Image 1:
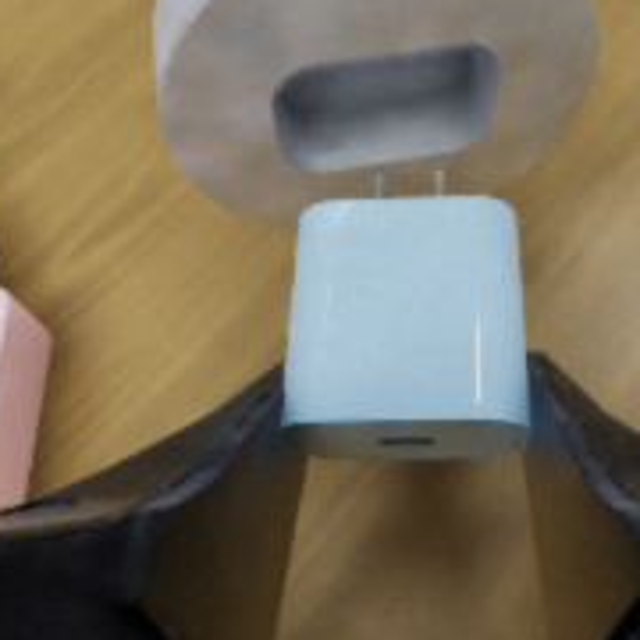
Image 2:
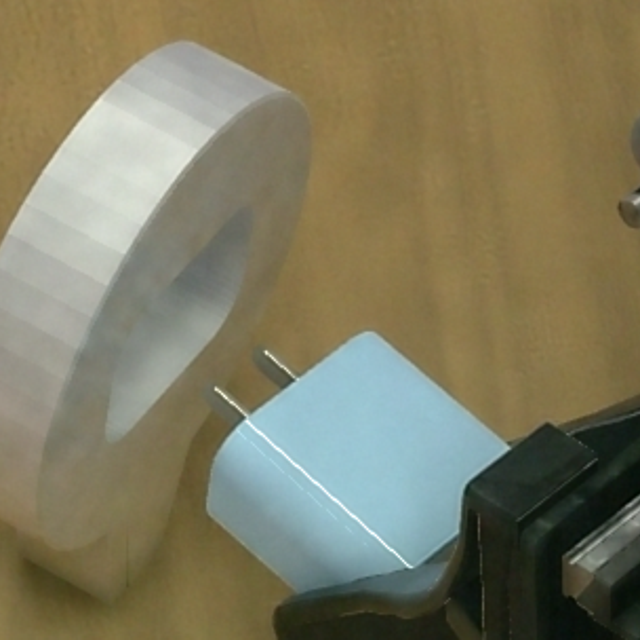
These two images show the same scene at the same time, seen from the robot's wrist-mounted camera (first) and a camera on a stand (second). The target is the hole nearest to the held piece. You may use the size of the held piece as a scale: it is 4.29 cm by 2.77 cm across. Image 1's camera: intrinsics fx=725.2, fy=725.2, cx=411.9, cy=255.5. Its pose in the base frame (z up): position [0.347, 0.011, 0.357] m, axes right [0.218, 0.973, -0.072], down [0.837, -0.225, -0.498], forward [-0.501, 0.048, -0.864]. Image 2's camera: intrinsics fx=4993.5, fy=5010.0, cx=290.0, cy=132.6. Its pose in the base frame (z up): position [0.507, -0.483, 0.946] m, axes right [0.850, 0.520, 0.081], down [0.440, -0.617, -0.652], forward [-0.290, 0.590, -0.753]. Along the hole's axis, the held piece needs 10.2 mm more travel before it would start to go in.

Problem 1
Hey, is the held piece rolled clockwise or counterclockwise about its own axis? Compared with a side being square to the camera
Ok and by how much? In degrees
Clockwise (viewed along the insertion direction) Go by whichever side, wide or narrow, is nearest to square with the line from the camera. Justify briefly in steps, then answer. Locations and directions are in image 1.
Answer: Across its leading end, its midline runs from [377, 171] to [443, 168]
Square to the camera, that would run from [376, 169] to [443, 170]
So it's rolled about 5° counterclockwise
=> 5 degrees counterclockwise

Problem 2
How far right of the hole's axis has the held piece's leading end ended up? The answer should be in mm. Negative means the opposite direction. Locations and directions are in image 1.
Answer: 1.1

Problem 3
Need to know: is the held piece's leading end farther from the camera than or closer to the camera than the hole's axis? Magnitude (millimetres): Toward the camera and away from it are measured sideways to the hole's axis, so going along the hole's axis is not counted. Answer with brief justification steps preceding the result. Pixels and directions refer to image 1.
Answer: Image 1: leading end at [410, 169], hole at [389, 113]
Image 2: leading end at [229, 369], hole at [180, 324]
Let g be the gap along the axis, d the offset away from image 1's camera, and s the offset to the right in image 1
s ≈ 1.1 mm
In image 1 it looks 12.7 mm out along the axis: 0.75 g + 0.66 d = 12.7
In image 2 it looks 11.8 mm out along the axis: 0.96 g + 0.25 d + 0.15 s = 11.8
Solving: g = 10.1 mm, d = 7.8 mm
=> 7.8 mm farther

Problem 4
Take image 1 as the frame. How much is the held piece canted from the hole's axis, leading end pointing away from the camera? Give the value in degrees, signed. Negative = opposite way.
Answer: 0

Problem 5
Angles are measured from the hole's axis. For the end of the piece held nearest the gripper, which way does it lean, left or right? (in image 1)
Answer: left

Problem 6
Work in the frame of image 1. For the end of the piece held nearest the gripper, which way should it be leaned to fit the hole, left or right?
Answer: right

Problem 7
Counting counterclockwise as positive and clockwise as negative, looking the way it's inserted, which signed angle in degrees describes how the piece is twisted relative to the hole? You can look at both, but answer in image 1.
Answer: 6°

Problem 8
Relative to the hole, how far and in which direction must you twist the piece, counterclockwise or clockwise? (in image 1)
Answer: Twist it 6° clockwise.
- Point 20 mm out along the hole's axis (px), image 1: [409, 187]
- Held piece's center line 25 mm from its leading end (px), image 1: [408, 273]
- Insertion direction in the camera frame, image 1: [-0.22, -0.84, 0.50]
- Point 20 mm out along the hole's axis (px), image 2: [273, 374]
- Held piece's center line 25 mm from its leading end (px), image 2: [327, 453]
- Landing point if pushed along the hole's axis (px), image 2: [182, 343]
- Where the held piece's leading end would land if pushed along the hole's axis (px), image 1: [400, 134]

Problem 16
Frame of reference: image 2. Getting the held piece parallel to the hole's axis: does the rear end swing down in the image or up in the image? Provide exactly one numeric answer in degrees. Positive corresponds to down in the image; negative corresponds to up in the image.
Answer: -12
